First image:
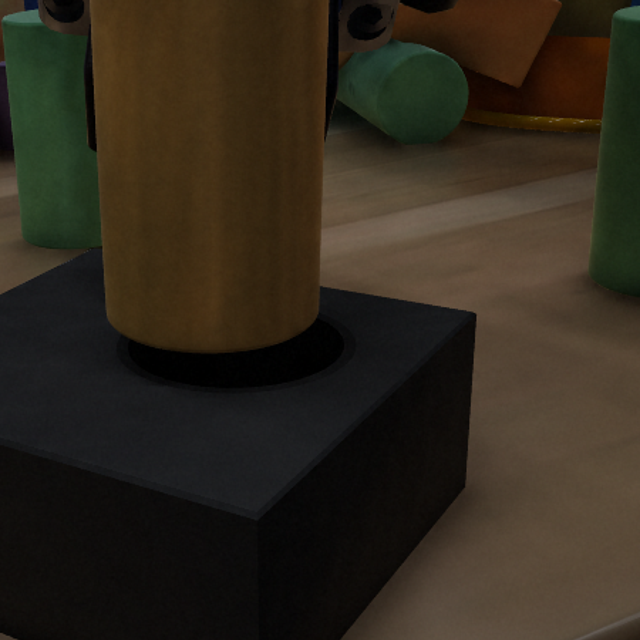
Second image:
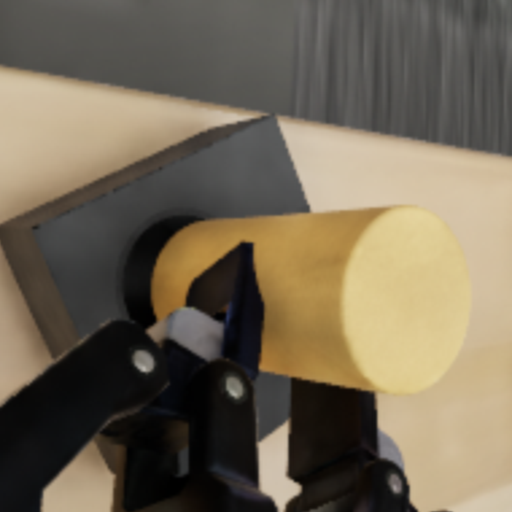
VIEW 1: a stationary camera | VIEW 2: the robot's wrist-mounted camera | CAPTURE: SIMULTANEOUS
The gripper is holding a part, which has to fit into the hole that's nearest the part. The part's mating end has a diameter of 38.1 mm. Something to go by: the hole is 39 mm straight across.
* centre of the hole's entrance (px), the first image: [234, 343]
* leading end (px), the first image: [211, 312]
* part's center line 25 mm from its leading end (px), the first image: [209, 177]
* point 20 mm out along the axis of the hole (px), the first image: [233, 238]
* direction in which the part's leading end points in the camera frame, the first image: [0.05, 0.92, 0.40]
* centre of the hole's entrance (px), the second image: [185, 283]
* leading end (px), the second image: [210, 288]
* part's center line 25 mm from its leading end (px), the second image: [265, 293]
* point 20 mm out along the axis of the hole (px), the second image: [224, 288]
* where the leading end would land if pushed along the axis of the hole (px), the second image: [198, 286]
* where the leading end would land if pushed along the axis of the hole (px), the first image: [212, 346]
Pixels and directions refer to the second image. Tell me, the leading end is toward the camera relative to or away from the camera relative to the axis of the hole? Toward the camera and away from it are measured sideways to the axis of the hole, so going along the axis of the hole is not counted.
away
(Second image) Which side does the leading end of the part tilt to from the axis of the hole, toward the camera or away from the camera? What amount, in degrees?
0 degrees
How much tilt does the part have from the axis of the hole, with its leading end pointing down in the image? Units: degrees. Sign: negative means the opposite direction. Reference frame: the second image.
+1
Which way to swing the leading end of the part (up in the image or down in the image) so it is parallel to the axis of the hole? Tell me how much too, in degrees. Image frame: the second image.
up, 1 degree
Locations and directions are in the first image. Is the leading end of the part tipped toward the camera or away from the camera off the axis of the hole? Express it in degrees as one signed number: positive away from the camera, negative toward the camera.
+1
